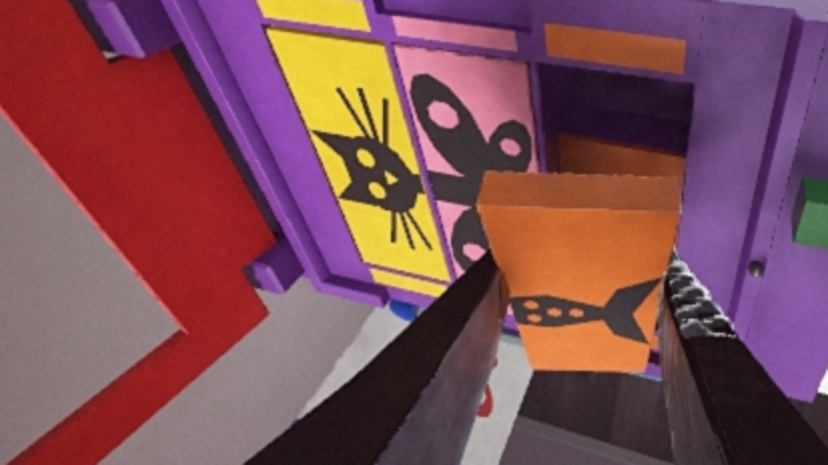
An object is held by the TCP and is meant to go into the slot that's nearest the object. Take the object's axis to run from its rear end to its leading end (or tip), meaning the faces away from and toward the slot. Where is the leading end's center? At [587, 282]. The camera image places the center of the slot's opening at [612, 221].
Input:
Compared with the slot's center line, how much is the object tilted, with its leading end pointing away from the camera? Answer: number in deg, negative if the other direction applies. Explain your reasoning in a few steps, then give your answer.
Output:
If it were straight, the object would be seen about 58° from end-on
It's seen about 68° from end-on
Its rear end leans 68 - 58 = 10° further from the camera, so its leading end points nearer to the camera
=> -10
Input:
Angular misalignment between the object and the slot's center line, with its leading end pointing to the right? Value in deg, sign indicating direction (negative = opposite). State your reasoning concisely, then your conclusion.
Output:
Leading end at [587, 282]
10 mm back along its center line: [583, 327]
If it were straight, that would be at [574, 321]
The difference has a component of 11.1 px to the right
At about 4.45 px/mm, that's 11.1 / 4.45 = 2.5 mm
Its rear end leans asin(2.5 / 10) = 14° that way, so its leading end points to the left
=> -14
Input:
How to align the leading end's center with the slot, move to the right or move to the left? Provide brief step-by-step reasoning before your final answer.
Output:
Leading end at [587, 282], slot at [612, 221]
Gap along the axis ≈ 17.1 mm
Pushed straight in, it lands at [606, 226]
Its miss has a component of 4.9 px to the left
Scale that way ≈ 3.72 px/mm
Offset = 4.9 / 3.72 = 1.3 mm
=> right
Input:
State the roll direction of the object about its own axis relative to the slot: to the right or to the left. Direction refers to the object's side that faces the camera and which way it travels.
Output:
right
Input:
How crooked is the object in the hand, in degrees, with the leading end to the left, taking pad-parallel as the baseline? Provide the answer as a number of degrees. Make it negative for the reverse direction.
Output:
1
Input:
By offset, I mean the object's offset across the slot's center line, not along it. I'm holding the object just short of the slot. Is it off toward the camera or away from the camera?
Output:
It's off away from the camera.
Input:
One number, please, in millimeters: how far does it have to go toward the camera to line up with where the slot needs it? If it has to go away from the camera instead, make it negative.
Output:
+3.1 mm
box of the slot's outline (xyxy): [535, 61, 696, 335]
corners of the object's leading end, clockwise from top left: [484, 169], [678, 176], [645, 346], [534, 343]
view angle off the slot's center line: 51°
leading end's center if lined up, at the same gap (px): [594, 277]
